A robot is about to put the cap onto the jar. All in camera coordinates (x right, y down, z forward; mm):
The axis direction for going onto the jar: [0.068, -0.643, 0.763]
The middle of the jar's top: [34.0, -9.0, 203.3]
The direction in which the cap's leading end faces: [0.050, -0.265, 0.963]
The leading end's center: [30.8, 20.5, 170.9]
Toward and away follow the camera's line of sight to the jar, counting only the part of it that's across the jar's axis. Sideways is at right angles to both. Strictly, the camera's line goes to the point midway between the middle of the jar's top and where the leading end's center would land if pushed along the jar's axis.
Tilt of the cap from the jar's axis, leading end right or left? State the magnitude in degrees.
Left, 5.0 degrees

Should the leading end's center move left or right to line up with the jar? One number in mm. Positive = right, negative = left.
0.5

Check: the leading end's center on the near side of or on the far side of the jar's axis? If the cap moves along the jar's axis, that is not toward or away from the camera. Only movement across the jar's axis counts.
Far side

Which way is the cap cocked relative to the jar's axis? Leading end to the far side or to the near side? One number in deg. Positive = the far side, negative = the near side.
24.2
